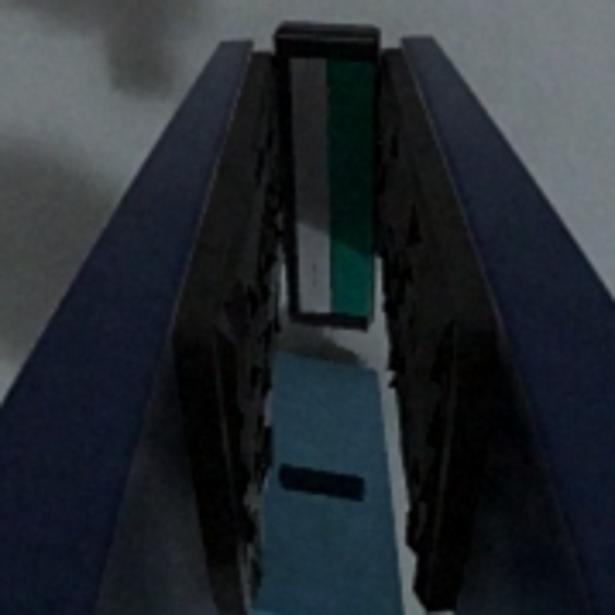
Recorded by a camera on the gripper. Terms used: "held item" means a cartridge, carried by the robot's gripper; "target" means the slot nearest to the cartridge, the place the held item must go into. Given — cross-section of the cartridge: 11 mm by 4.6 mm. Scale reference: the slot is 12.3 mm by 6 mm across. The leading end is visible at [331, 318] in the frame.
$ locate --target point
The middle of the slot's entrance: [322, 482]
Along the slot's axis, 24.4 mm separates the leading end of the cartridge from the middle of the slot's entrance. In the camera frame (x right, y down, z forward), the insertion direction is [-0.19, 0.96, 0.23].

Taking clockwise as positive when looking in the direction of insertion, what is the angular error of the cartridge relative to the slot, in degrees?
9°
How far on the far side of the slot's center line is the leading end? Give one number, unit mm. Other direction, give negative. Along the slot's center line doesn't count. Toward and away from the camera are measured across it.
+1.4
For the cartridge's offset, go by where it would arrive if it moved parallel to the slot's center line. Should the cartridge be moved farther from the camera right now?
No
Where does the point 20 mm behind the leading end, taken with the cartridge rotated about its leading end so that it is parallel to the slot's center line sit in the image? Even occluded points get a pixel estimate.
[363, 167]
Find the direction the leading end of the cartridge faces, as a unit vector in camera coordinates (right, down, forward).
[0.03, 0.87, 0.49]
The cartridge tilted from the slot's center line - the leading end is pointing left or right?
right
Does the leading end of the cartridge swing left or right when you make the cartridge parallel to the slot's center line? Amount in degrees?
10° left
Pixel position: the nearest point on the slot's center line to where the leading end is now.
[360, 329]
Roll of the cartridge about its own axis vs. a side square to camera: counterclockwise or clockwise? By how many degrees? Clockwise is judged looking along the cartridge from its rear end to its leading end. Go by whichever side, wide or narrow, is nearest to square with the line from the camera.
11° clockwise
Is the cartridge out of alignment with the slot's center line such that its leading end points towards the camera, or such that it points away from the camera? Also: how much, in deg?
18° away
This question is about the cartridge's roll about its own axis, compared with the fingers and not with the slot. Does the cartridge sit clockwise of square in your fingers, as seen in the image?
Yes
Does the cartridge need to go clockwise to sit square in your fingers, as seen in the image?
No
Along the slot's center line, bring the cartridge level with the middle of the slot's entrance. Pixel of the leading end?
[296, 470]
